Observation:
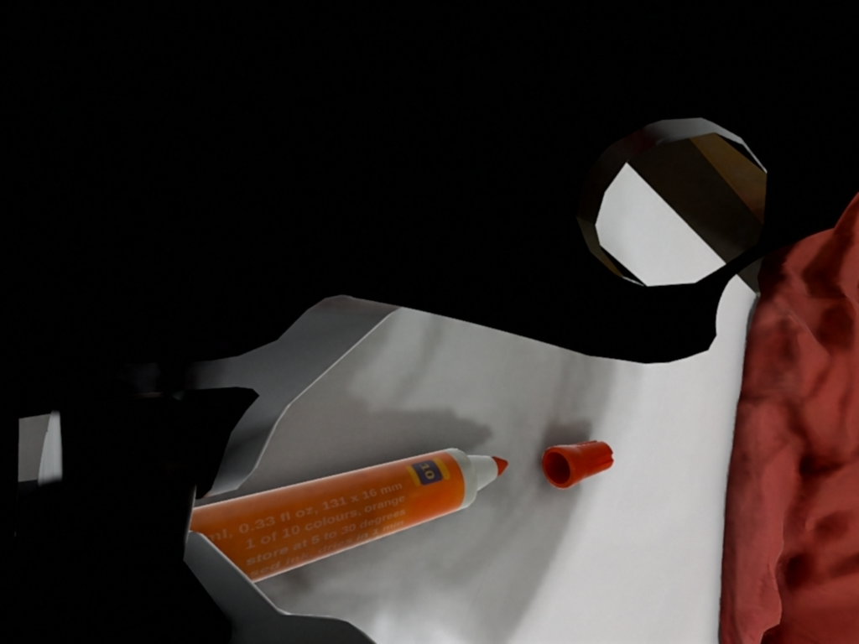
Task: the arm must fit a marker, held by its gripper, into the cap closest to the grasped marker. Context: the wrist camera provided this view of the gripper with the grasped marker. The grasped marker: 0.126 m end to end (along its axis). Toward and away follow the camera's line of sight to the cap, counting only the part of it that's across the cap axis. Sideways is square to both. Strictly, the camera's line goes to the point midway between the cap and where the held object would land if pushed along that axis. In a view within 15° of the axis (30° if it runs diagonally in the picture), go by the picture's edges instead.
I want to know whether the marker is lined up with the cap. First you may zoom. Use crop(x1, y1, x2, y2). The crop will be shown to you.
crop(420, 320, 630, 530)
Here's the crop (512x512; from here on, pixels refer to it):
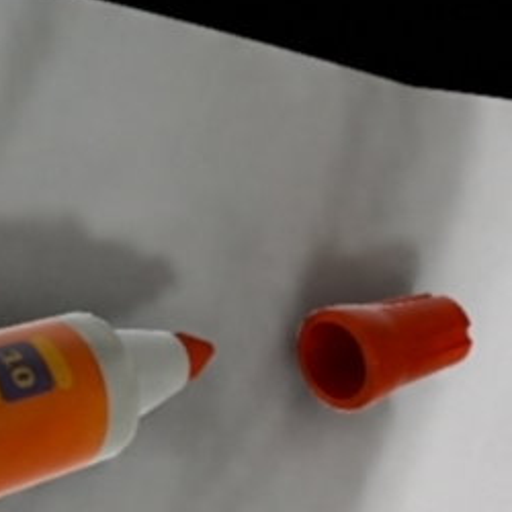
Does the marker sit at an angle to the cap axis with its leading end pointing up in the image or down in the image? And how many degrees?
1° up
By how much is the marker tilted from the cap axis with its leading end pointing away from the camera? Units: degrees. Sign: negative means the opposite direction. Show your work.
If it were straight, the marker would be seen about 47° from end-on
It's seen about 43° from end-on
Its rear end leans 47 - 43 = 4° closer to the camera, so its leading end points farther from the camera
Answer: 4
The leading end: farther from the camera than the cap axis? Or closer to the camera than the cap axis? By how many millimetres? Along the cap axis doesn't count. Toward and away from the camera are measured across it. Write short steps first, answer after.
Leading end at (212, 348), cap at (333, 360)
Gap along the axis ≈ 27.8 mm
Pushed straight in, it lands at (346, 312)
Its miss has a component of 28.4 px closer to the camera
Scale that way ≈ 5.23 px/mm
Offset = 28.4 / 5.23 = 5.4 mm
Answer: 5.4 mm closer
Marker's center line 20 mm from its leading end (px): (102, 380)
